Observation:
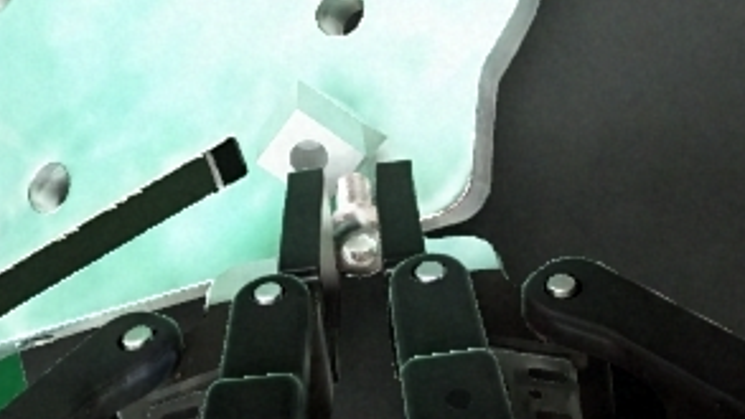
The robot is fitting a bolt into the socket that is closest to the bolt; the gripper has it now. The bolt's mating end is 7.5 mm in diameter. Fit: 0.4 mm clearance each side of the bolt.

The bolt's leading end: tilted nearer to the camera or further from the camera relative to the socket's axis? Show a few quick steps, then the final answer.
Leading end at (353, 189)
20 mm back along its center line: (358, 239)
If it were straight, that would be at (358, 235)
The difference has a component of 4.4 px further from the camera
At about 4.84 px/mm, that's 4.4 / 4.84 = 0.9 mm
Its rear end leans asin(0.9 / 20) = 3° that way, so its leading end points nearer to the camera
Final answer: nearer
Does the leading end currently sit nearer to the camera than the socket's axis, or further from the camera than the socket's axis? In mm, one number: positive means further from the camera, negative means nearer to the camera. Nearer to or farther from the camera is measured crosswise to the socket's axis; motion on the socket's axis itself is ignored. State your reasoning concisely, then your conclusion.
Leading end at (353, 189), socket at (308, 158)
Gap along the axis ≈ 0.7 mm
Pushed straight in, it lands at (353, 187)
Its miss has a component of 32.3 px further from the camera
Scale that way ≈ 4.41 px/mm
Offset = 32.3 / 4.41 = 7.3 mm
Final answer: +7.3
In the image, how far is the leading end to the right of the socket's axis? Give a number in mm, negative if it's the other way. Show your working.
Leading end at (353, 189), socket at (308, 158)
Gap along the axis ≈ 0.7 mm
Pushed straight in, it lands at (353, 187)
Its miss has a component of 42.8 px to the right
Scale that way ≈ 4.68 px/mm
Offset = 42.8 / 4.68 = 9.1 mm
Final answer: +9.1
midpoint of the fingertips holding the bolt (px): (356, 206)
